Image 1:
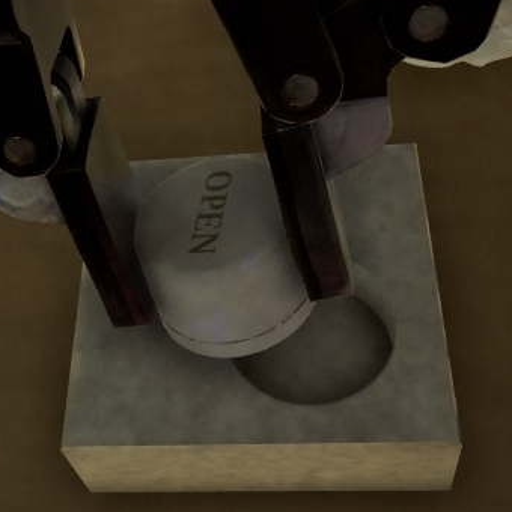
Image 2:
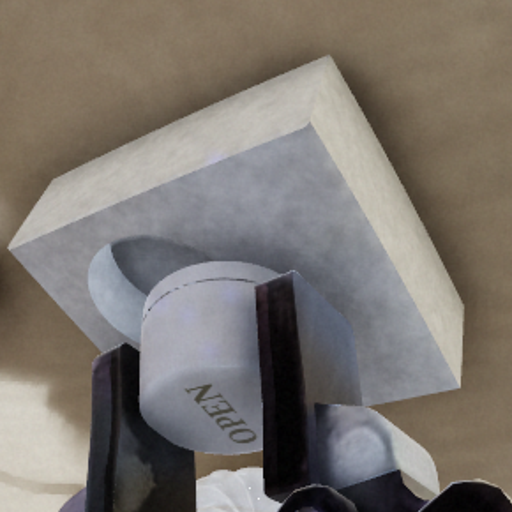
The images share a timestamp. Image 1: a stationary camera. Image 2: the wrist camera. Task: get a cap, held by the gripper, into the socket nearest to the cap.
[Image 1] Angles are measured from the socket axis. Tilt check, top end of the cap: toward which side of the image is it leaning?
Left

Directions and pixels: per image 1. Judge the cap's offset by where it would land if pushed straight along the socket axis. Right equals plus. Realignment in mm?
12.1 mm

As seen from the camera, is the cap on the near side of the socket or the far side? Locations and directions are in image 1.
far

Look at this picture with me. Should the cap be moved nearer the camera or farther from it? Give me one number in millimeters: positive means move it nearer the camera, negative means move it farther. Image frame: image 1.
+6.7 mm

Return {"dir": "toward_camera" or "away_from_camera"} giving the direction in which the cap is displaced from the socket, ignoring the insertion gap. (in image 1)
{"dir": "away_from_camera"}

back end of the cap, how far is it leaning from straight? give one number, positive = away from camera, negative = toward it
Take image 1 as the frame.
+12°

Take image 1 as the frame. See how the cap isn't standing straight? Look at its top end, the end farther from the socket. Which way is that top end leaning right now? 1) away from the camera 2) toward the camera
1

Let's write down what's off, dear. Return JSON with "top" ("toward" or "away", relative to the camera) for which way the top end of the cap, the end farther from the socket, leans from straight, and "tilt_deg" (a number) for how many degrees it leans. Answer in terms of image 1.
{"top": "away", "tilt_deg": 12}
